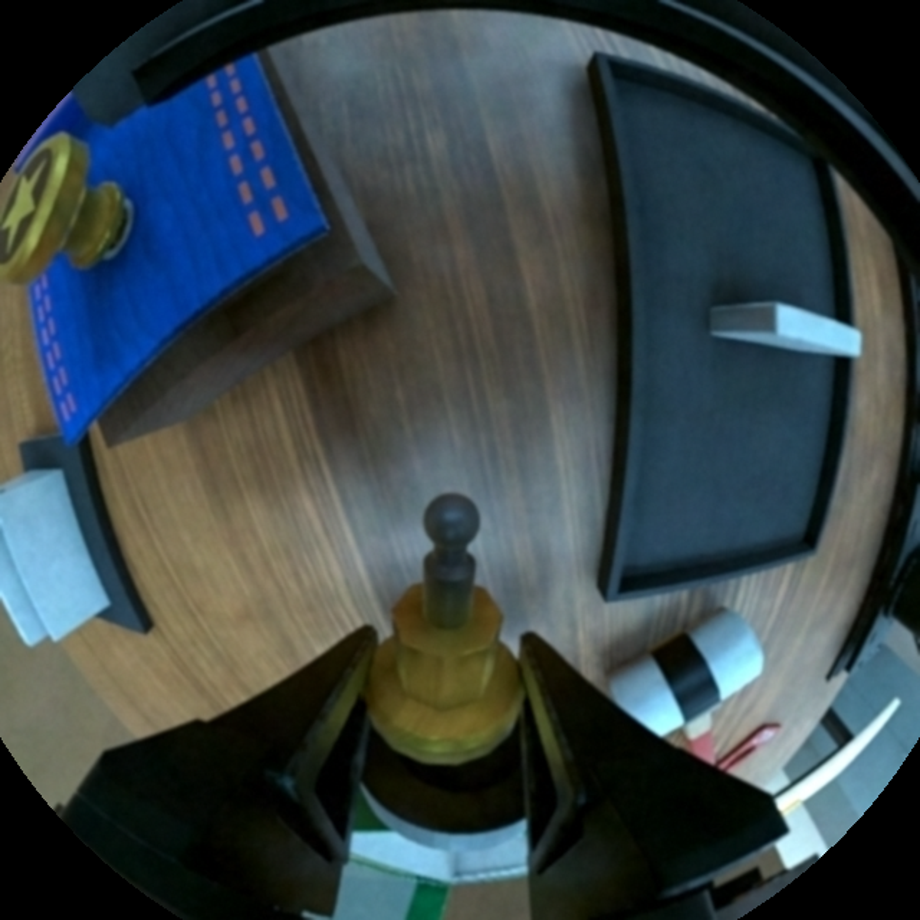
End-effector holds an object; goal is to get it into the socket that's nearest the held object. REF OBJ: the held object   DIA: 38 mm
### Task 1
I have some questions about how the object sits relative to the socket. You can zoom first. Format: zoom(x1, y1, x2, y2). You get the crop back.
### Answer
zoom(110, 380, 650, 920)
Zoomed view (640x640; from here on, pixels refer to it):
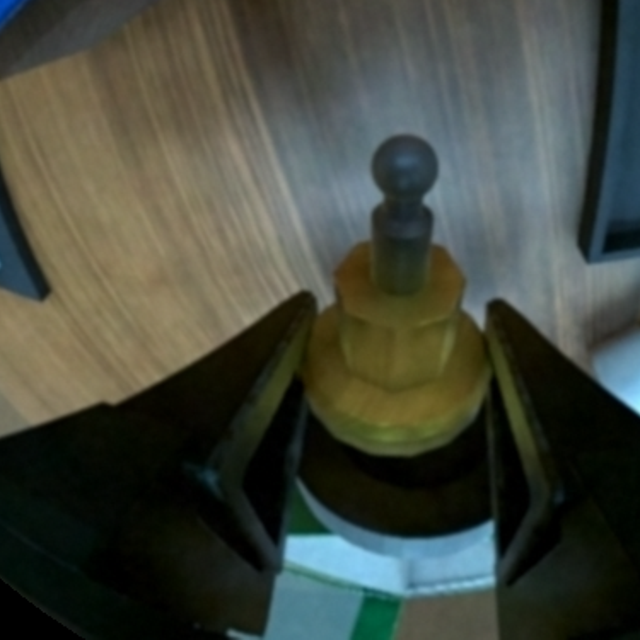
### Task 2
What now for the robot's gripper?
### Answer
Swing the object's tail end 9° away from the viewer, pivoting on its leading end. Move the object 6 mm to the right and 4 mm away from the viewer. Then slide it straight in.
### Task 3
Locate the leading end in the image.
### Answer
(395,375)
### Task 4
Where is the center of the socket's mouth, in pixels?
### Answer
(416,421)
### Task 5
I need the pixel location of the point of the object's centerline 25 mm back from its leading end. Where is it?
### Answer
(398,309)
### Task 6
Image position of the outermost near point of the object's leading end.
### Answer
(388,456)
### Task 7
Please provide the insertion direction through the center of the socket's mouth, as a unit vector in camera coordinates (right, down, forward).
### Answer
[-0.04, 0.96, 0.28]
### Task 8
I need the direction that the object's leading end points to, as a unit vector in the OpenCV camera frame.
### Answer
[-0.05, 0.90, 0.42]
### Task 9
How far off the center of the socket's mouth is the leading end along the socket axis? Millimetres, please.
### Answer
27 mm
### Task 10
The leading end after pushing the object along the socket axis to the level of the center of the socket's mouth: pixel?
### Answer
(393,433)
